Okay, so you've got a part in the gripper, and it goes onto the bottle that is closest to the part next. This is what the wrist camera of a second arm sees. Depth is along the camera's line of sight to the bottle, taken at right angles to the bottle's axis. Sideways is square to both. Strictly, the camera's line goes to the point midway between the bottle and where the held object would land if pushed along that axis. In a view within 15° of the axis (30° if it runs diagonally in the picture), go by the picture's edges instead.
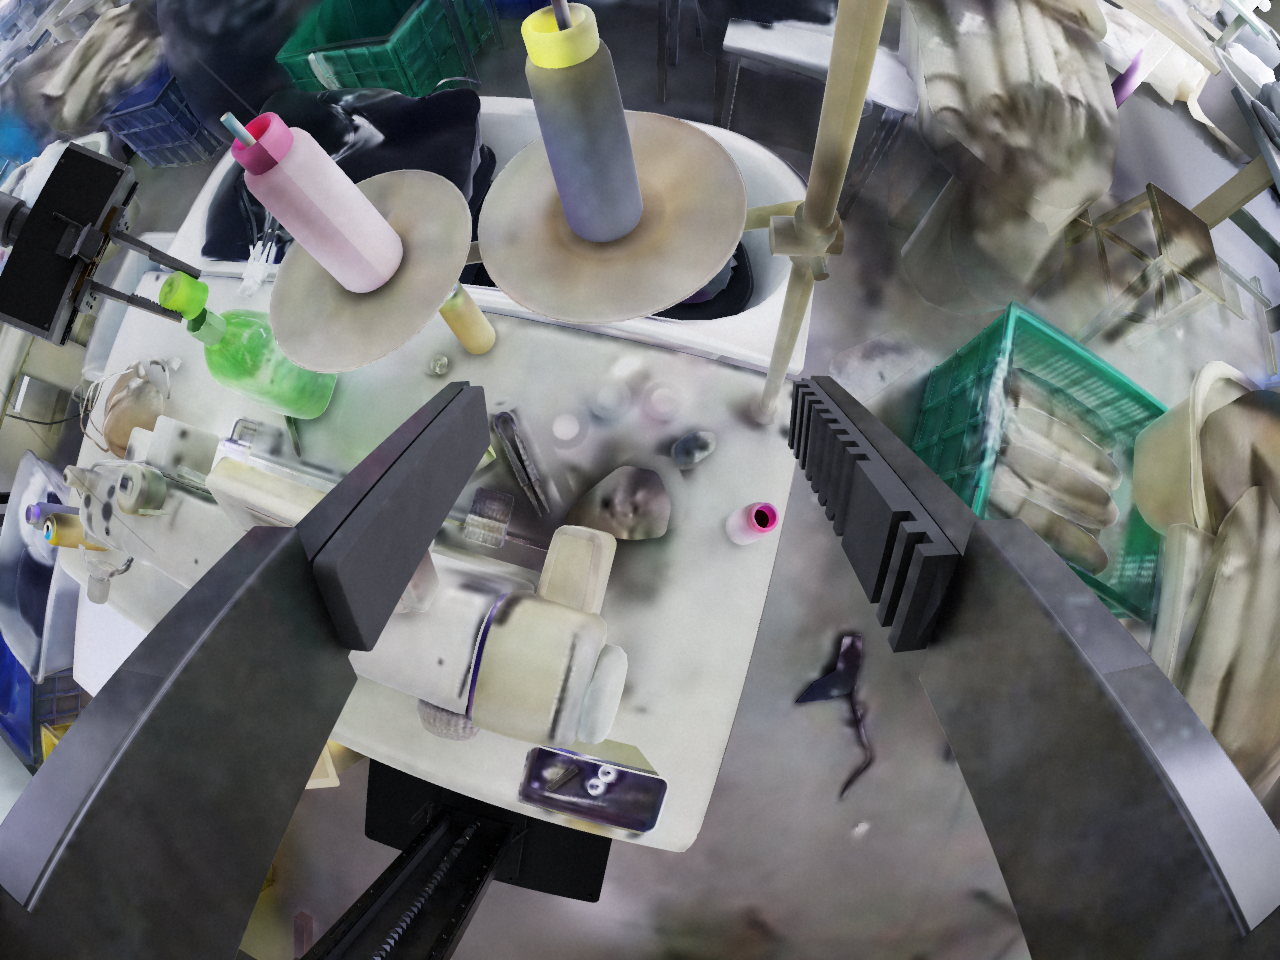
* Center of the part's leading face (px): [195, 301]
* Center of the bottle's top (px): [196, 319]
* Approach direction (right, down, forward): [0.02, 0.16, 0.99]
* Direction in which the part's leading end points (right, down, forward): [0.04, 0.16, 0.99]
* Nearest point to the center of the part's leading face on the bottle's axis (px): [186, 313]
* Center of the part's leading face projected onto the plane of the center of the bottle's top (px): [205, 307]
